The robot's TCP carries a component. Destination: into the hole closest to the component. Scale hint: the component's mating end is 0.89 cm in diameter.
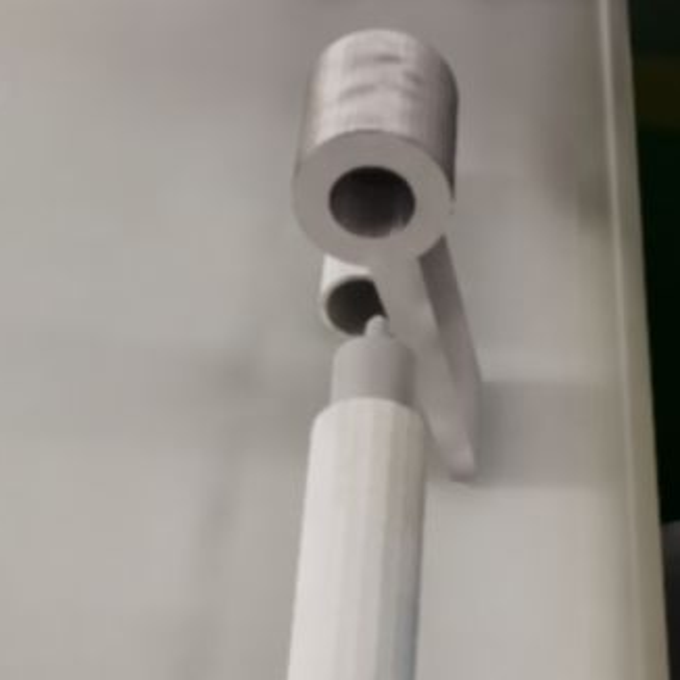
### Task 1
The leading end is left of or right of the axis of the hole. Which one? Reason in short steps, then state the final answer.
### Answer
Leading end at [378, 319], hole at [371, 202]
Gap along the axis ≈ 23.6 mm
Pushed straight in, it lands at [389, 189]
Its miss has a component of 16.4 px right
Scale that way ≈ 8.52 px/mm
Offset = 16.4 / 8.52 = 1.9 mm
Answer: Right
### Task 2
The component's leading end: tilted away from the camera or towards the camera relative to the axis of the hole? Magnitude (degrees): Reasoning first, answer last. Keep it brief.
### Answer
Leading end at [378, 319]
30 mm back along its center line: [361, 545]
If it were straight, that would be at [362, 516]
The difference has a component of 31.8 px away from the camera
At about 7.05 px/mm, that's 31.8 / 7.05 = 4.5 mm
Its rear end leans asin(4.5 / 30) = 9° that way, so its leading end points towards the camera
Answer: 9° towards
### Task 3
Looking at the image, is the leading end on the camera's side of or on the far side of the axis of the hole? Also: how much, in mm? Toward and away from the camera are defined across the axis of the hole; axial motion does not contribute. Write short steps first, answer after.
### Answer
Leading end at [378, 319], hole at [371, 202]
Gap along the axis ≈ 23.6 mm
Pushed straight in, it lands at [389, 189]
Its miss has a component of 15.0 px towards the camera
Scale that way ≈ 7.14 px/mm
Offset = 15.0 / 7.14 = 2.1 mm
Answer: 2.1 mm to the camera's side
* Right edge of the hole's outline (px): [415, 206]
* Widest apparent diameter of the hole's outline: 87 px
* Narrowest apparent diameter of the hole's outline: 72 px
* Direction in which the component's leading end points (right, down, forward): [0.06, -0.85, 0.52]
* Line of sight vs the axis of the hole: 36°
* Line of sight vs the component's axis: 48°
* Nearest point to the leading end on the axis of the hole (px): [359, 332]
